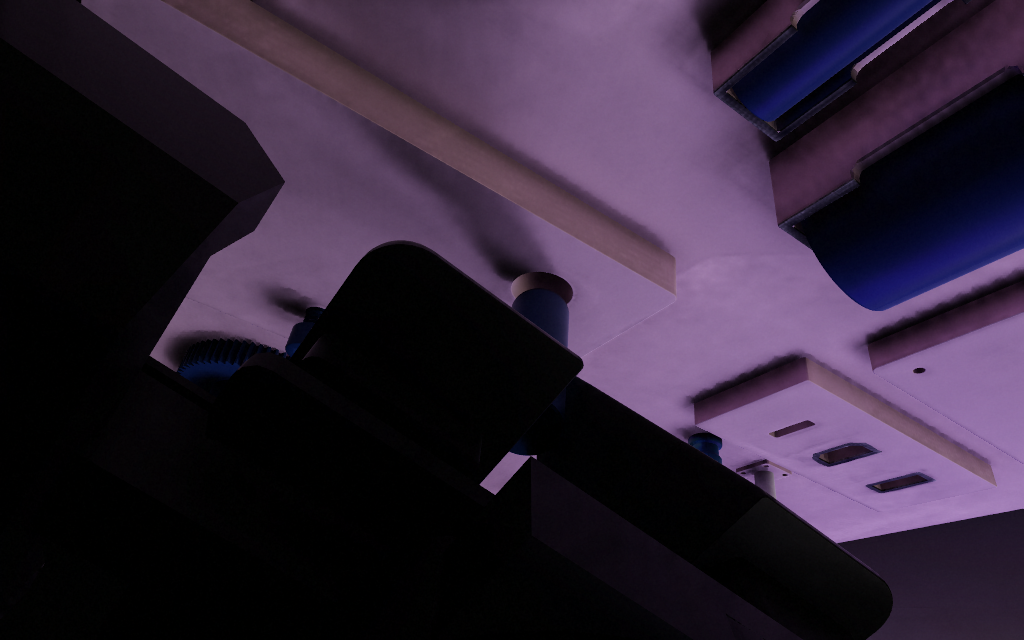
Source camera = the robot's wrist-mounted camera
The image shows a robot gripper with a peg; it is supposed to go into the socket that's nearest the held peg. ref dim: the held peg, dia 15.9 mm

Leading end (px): (539, 313)
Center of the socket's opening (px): (541, 291)
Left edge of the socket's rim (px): (511, 288)
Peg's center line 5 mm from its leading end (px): (538, 322)
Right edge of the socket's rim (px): (572, 295)
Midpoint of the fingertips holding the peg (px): (537, 369)
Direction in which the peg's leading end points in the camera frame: [0.10, -0.48, 0.87]
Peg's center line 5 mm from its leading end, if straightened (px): (538, 328)
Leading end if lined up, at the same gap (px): (538, 317)
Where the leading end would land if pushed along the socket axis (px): (543, 287)

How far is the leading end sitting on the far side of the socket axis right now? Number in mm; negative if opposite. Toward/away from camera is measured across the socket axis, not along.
-1.9

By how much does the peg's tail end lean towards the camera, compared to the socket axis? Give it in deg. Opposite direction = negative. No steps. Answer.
26.4

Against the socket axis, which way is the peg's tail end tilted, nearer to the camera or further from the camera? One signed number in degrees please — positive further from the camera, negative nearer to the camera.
-26.4
